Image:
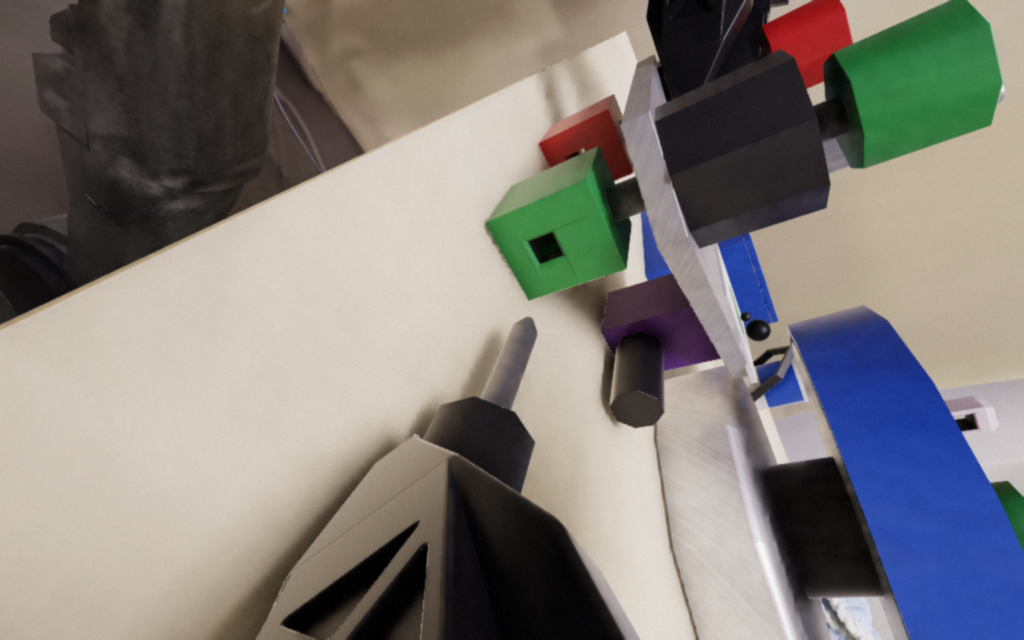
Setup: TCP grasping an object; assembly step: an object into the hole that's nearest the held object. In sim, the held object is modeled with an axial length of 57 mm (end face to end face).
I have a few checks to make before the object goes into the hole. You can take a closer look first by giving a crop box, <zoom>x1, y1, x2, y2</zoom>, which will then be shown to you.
<zoom>420, 160, 720, 460</zoom>
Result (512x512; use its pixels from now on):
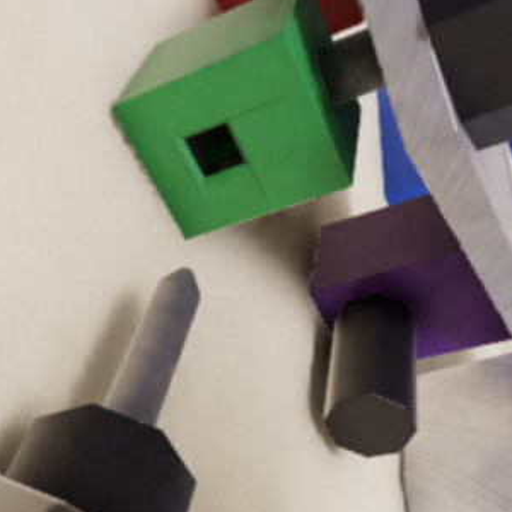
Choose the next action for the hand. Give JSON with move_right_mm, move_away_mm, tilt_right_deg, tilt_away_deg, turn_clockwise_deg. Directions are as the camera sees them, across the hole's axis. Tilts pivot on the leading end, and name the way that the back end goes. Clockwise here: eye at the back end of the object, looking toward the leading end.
{"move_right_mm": -2.5, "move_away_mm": -3.1, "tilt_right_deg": 0, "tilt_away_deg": 1, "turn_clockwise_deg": 0}
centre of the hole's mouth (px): (213, 152)
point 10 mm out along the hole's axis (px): (197, 189)
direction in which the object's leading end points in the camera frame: [0.25, -0.55, 0.80]
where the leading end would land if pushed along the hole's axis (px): (223, 179)
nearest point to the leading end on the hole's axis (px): (173, 243)
